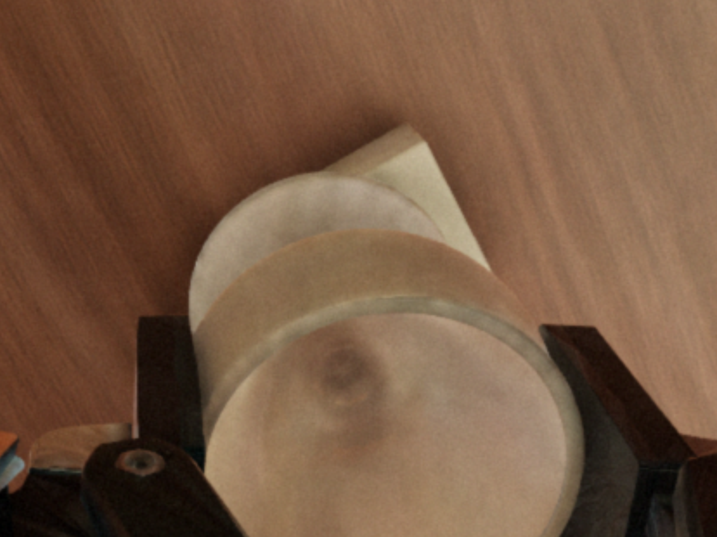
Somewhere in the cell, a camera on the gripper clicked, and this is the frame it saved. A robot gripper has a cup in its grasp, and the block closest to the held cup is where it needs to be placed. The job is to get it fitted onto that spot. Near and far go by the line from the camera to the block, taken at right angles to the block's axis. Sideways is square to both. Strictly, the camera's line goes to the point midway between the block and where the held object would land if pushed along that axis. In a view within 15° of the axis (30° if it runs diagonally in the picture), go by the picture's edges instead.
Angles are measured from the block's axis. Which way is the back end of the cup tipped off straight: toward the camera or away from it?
The back end is tipped away from the camera.
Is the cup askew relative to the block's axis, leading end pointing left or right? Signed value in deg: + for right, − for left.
2
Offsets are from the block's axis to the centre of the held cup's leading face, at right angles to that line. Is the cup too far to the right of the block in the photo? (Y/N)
N
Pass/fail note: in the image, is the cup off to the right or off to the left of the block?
Off to the left
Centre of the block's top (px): [382, 264]
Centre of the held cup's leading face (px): [319, 296]
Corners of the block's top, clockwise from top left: [257, 233], [426, 138], [505, 294], [341, 380]
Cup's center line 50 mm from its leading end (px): [373, 448]
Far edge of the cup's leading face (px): [374, 398]
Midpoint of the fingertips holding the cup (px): [351, 379]
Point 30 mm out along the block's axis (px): [423, 331]
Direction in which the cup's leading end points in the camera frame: [0.04, -0.45, 0.89]
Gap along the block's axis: 3.6 mm
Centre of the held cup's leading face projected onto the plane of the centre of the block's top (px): [316, 288]
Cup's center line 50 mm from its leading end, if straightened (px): [378, 431]
